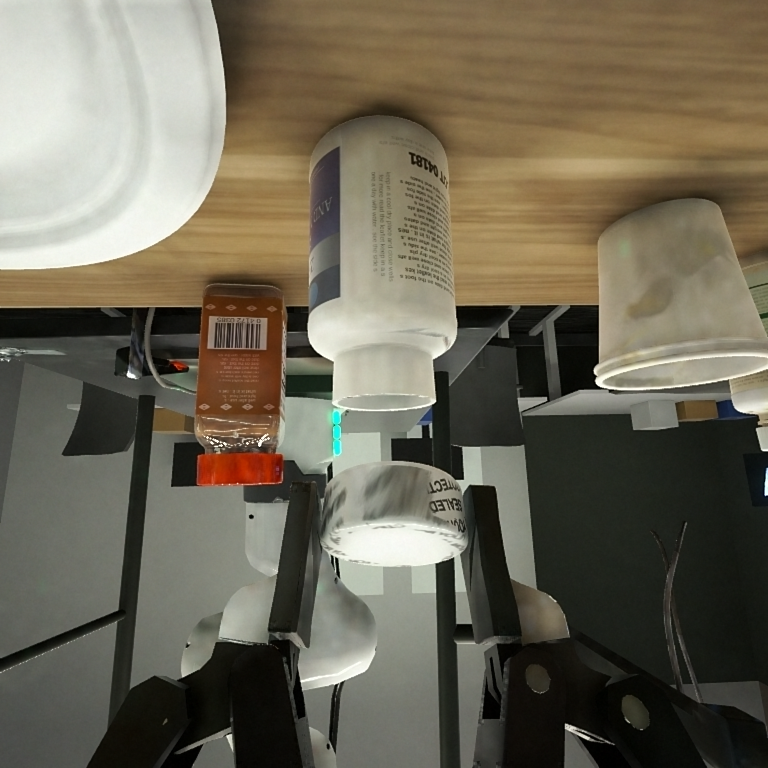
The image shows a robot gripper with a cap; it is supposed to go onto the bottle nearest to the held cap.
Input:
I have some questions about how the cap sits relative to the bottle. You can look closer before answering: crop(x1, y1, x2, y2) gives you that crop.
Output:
crop(290, 350, 510, 570)
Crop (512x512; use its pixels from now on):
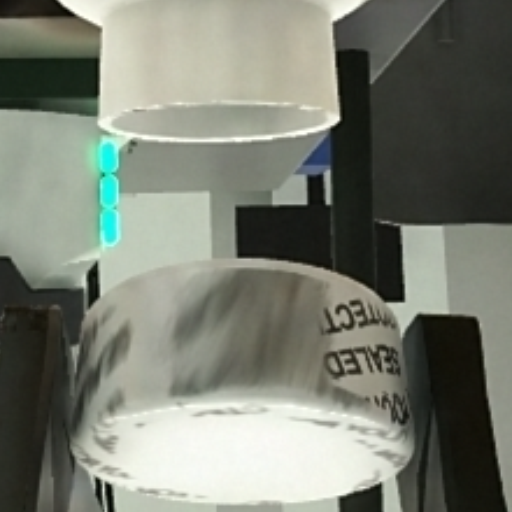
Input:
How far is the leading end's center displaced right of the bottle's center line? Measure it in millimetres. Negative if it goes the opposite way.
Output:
+2
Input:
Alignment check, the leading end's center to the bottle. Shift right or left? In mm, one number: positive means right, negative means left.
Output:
-2
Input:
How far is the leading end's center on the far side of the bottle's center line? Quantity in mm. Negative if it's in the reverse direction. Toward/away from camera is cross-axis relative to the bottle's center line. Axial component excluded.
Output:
-1
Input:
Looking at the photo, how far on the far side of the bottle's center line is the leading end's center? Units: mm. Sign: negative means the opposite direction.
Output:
-1
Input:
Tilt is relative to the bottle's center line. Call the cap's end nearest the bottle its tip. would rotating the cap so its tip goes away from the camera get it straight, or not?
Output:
no
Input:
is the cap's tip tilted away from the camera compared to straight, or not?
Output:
yes
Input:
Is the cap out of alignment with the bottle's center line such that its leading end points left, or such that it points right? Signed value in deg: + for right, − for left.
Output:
+1
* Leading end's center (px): (239, 325)
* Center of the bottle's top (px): (219, 124)
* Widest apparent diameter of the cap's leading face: 315 px
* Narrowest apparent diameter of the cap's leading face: 130 px
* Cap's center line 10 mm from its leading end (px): (239, 405)
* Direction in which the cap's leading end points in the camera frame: [0.01, -0.79, 0.61]
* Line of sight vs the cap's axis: 66 deg
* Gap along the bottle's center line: 26 mm
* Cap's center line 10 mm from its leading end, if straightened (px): (241, 409)
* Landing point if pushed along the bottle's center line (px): (234, 123)
